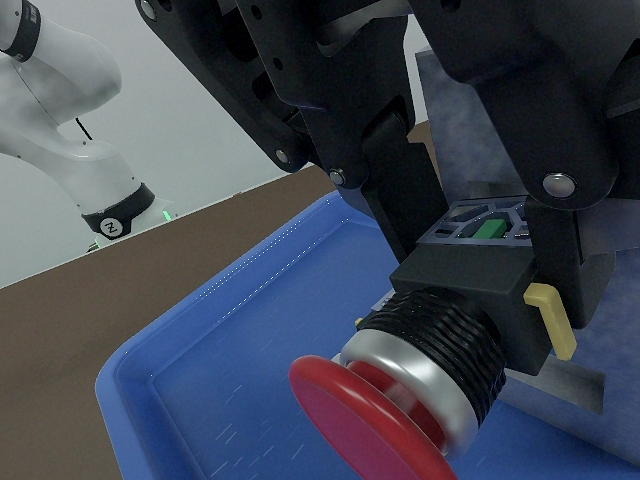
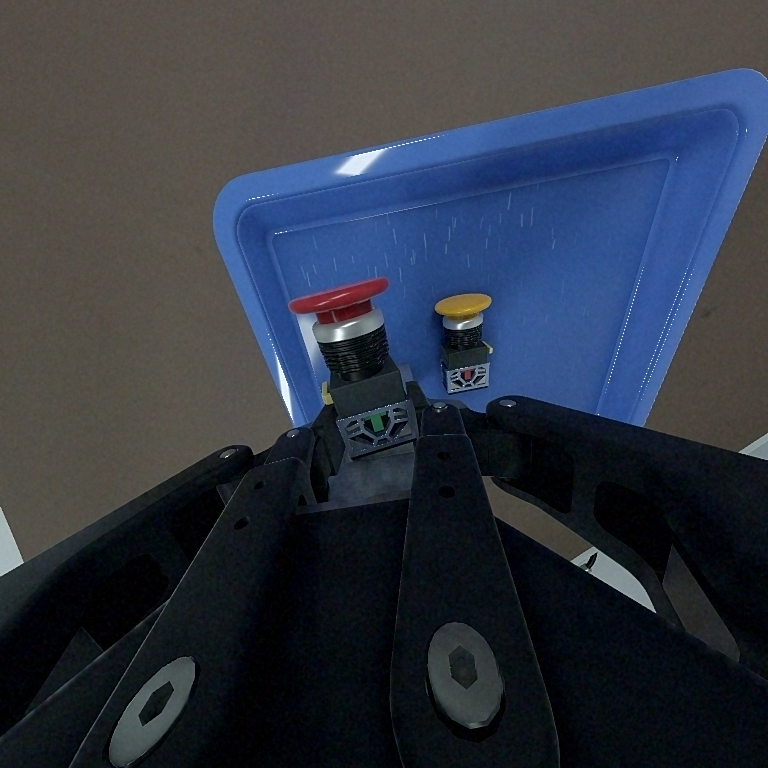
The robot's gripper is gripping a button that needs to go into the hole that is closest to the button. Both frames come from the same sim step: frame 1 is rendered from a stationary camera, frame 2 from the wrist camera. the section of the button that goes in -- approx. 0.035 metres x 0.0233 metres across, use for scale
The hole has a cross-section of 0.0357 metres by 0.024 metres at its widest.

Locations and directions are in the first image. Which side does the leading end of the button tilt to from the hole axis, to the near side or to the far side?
Far side
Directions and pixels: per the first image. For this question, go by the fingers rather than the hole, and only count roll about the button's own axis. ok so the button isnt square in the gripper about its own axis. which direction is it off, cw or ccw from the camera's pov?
ccw
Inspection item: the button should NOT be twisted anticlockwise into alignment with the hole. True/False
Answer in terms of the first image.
True
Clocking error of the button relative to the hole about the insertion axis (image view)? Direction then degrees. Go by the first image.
CCW 10.2 deg
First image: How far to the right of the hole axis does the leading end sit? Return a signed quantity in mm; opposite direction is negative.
-0.6
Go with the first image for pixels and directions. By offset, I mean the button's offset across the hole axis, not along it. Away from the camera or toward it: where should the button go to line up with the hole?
Toward it
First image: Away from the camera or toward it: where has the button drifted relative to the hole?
Away from it
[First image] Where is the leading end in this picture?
(526,227)
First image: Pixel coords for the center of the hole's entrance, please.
(534,221)
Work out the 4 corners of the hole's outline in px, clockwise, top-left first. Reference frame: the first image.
(467,180), (615,188), (610,268), (477,243)
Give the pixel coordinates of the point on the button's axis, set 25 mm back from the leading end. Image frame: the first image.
(486,280)
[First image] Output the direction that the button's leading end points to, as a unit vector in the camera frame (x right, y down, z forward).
[0.67, -0.56, 0.49]
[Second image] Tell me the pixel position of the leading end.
(381,437)
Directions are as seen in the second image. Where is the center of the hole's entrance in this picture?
(378,441)
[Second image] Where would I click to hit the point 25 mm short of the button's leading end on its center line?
(370,399)
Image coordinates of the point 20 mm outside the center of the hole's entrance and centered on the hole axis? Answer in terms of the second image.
(370,410)
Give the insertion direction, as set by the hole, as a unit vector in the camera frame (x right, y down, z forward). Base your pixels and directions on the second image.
[0.21, 0.88, 0.43]
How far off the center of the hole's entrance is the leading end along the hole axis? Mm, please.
0.5 mm
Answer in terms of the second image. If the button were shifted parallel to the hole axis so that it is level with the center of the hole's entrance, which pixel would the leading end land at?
(382,438)
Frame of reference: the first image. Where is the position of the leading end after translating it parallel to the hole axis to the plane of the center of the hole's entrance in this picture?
(527,226)
